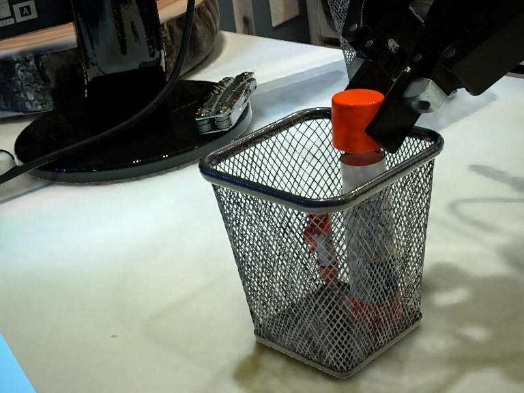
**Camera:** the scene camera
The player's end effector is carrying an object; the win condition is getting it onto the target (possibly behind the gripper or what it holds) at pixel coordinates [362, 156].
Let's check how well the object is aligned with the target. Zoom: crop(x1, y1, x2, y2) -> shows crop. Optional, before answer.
crop(300, 50, 430, 180)
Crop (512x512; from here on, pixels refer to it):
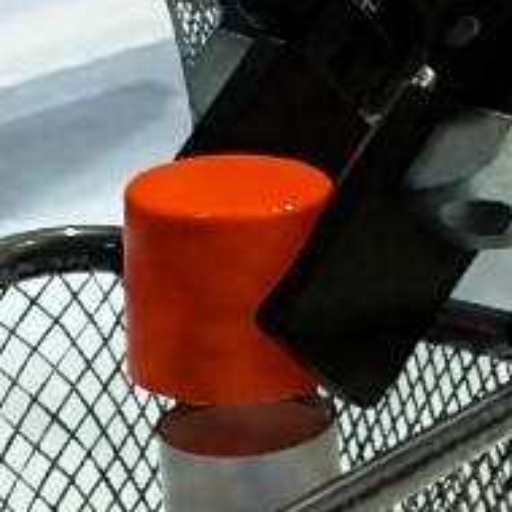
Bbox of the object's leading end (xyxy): [125, 332, 335, 406]
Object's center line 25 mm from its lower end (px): [227, 185]
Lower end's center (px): [230, 368]
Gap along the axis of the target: 7.0 mm

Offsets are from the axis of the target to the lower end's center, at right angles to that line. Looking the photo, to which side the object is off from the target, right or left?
Left

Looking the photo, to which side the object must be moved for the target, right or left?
Right

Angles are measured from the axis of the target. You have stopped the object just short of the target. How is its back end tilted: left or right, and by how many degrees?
Right, 4°
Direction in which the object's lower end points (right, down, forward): [0.05, 0.92, 0.40]
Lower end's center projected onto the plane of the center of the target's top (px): [234, 417]
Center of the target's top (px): [245, 419]
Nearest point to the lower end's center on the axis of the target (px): [241, 369]
